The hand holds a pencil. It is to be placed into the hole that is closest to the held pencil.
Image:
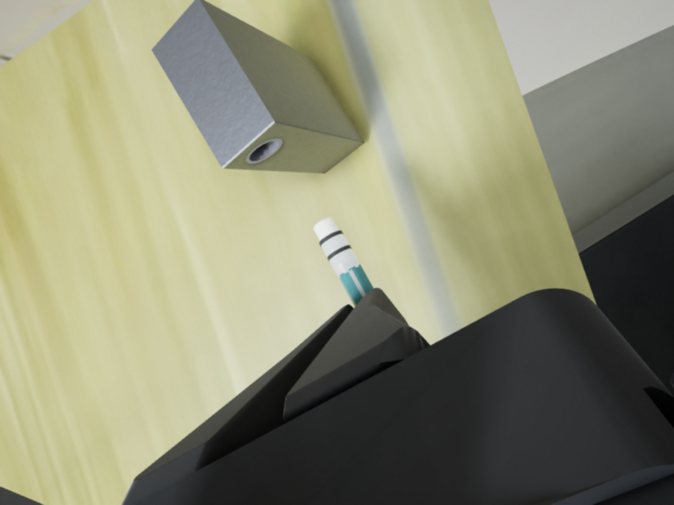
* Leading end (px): (322, 222)
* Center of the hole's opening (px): (264, 151)
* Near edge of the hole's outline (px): (260, 145)
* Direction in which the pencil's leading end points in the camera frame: [-0.48, -0.86, 0.18]
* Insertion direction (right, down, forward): [-0.52, -0.85, 0.11]
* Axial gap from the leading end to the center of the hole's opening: 27 mm
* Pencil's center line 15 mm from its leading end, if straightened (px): (347, 264)
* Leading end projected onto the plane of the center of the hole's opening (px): (277, 148)

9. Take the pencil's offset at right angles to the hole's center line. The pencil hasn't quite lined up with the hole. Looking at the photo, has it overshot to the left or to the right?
It has overshot to the right.

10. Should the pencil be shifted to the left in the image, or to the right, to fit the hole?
It should be shifted to the left.

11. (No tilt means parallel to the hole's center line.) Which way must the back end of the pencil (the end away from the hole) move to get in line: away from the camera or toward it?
Away from the camera

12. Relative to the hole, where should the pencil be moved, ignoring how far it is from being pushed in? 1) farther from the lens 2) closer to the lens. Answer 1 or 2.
2

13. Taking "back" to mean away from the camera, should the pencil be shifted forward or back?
forward

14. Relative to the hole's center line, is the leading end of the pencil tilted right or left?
Right
